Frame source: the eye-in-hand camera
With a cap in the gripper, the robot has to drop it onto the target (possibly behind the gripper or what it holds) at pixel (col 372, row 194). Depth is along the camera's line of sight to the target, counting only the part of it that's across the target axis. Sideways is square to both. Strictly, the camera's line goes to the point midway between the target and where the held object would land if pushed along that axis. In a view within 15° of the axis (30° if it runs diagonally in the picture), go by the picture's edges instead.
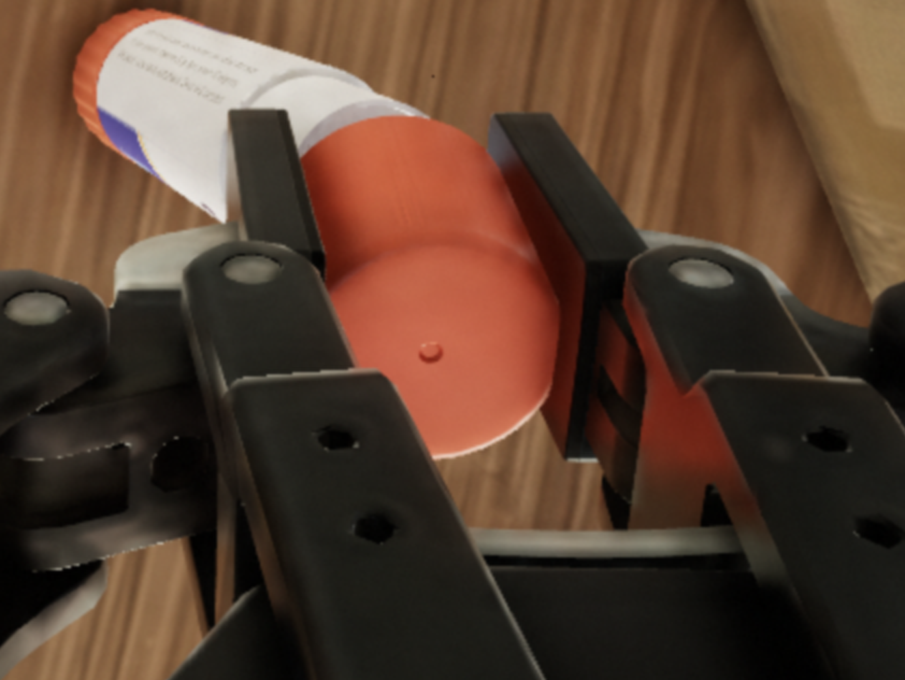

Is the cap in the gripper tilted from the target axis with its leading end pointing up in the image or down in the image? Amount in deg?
22.1° up
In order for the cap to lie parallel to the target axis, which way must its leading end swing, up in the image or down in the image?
down
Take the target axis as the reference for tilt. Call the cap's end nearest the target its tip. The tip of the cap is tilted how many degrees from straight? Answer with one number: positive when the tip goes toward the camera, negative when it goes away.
-7.8°
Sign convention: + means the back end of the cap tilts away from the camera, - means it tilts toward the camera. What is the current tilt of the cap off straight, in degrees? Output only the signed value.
-7.8
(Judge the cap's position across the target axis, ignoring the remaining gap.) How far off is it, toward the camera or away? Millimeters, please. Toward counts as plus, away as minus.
+0.9 mm
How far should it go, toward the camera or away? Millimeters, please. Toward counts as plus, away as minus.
-0.9 mm
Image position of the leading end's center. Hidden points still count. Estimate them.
[391, 220]
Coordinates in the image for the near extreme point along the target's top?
[293, 154]
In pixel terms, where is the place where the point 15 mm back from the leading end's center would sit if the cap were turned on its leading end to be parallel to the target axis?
[456, 253]
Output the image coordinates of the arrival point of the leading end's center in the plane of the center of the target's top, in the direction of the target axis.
[360, 204]
